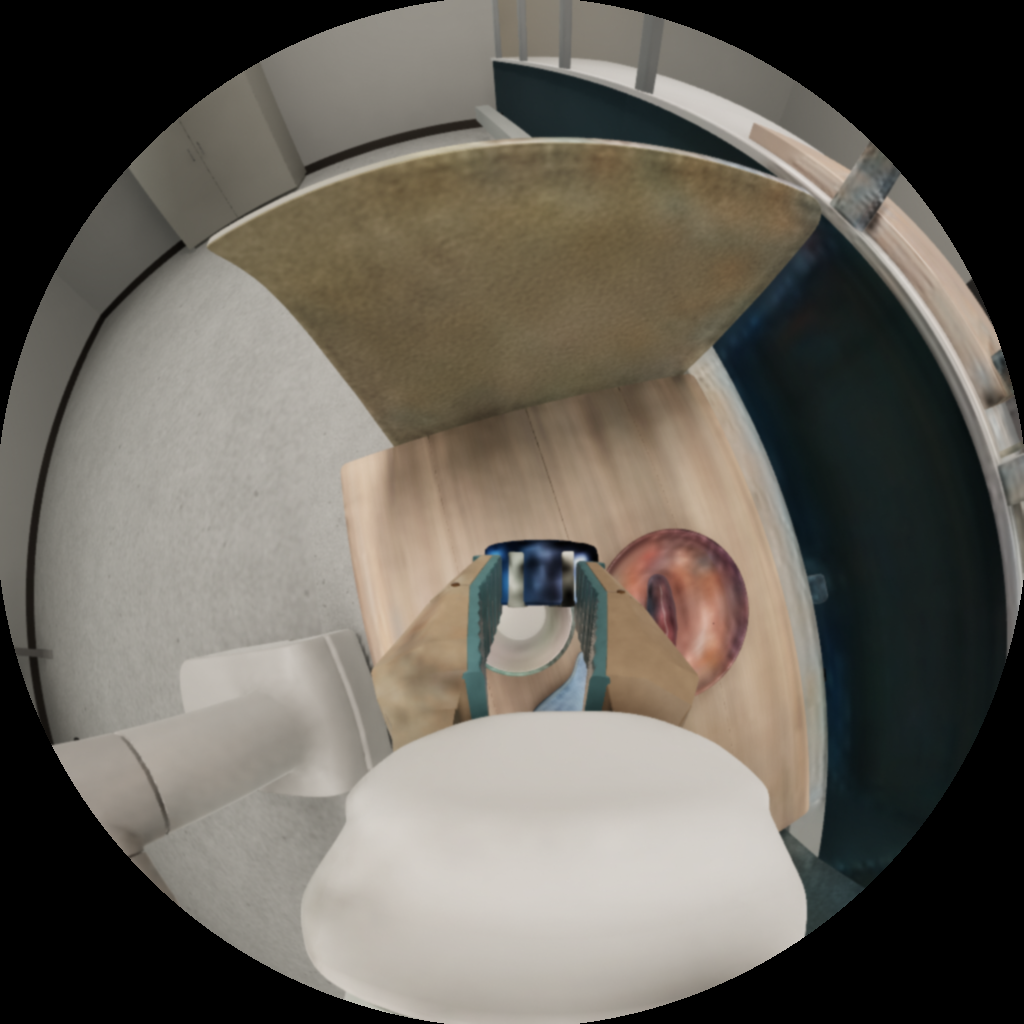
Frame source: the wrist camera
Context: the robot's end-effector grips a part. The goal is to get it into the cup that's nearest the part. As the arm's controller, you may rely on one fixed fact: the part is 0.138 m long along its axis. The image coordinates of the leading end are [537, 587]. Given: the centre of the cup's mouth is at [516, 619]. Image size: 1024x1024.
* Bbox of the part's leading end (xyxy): [505, 568, 569, 606]
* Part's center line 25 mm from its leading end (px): [537, 586]
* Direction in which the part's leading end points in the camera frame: [0.06, 0.26, 0.96]
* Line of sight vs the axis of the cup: 3.1°
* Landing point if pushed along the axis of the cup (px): [537, 588]
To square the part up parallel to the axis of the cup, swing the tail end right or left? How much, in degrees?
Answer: 1.0° right
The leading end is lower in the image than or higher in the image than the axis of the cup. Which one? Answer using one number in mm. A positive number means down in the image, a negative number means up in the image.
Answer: -27.2
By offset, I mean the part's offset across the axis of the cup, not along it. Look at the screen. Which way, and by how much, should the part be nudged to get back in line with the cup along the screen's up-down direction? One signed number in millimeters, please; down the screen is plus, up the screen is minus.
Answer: +27.2 mm
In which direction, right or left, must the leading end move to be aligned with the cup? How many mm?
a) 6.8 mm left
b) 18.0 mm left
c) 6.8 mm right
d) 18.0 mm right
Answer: b
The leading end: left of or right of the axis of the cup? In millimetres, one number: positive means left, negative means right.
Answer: -18.0
